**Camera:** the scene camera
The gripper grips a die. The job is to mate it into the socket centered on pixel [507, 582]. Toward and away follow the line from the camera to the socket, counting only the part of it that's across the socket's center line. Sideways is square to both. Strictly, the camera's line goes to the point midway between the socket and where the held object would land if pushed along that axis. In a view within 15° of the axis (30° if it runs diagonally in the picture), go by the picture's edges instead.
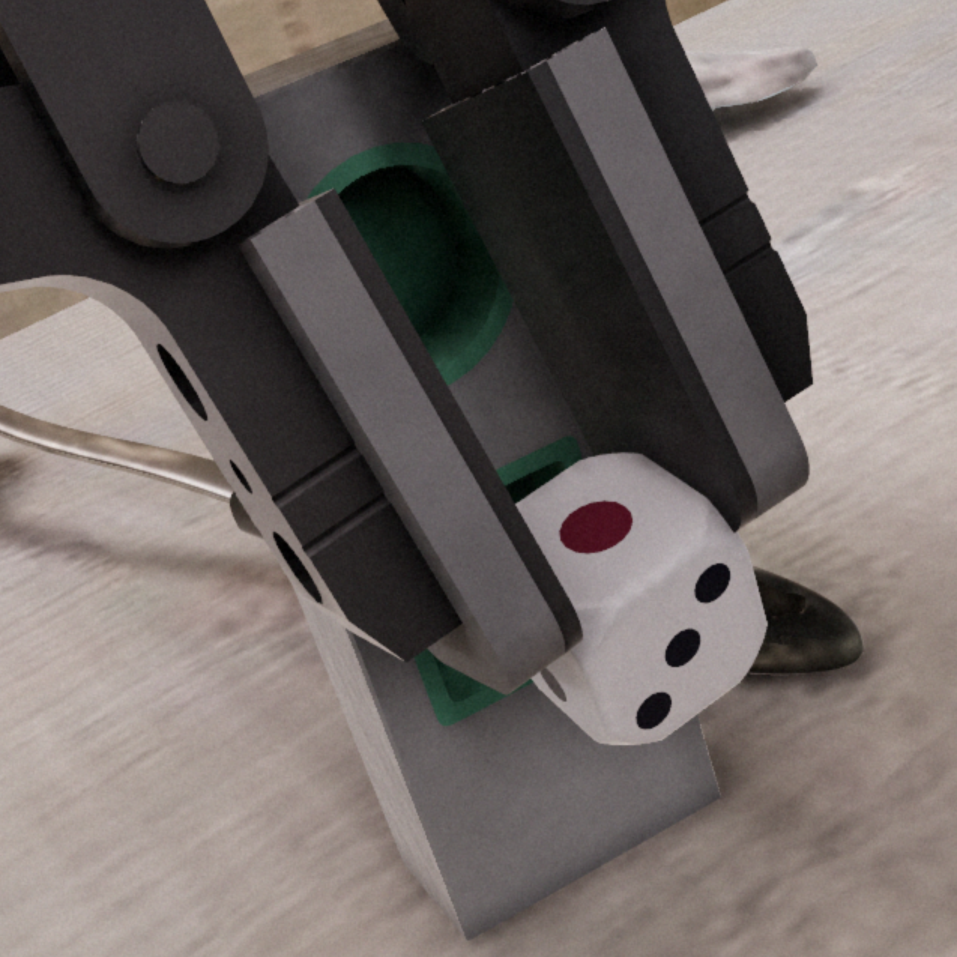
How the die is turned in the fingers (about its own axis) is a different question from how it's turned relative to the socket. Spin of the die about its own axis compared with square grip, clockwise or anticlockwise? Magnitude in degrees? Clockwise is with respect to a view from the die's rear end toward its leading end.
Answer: anticlockwise, 1°
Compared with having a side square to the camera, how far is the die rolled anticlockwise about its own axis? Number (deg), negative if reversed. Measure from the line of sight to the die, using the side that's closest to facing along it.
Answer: -23
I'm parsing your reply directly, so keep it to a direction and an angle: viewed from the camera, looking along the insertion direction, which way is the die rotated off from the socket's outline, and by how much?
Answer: counterclockwise 8°
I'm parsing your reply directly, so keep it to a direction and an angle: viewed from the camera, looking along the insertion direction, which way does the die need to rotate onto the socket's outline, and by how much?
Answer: clockwise 8°
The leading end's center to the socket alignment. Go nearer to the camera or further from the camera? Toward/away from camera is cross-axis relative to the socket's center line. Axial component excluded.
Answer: further
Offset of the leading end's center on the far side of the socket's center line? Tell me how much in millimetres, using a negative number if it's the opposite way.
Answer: -10.7
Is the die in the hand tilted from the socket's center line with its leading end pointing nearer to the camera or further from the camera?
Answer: nearer
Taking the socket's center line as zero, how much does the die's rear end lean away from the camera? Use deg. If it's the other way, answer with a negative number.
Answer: 13
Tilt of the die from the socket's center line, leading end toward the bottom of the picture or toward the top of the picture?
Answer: up
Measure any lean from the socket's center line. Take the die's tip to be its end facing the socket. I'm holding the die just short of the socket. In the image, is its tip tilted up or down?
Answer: Up
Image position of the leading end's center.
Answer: x=563, y=552
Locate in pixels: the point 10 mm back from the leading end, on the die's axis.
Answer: x=635, y=609
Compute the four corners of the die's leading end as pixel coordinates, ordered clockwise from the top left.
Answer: x=458, y=537, x=615, y=430, x=658, y=566, x=514, y=668
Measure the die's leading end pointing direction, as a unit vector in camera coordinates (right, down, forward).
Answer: [-0.49, -0.45, 0.75]
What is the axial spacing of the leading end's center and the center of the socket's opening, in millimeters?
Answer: 22.0 mm
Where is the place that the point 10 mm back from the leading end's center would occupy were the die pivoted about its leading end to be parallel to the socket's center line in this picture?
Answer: x=623, y=589
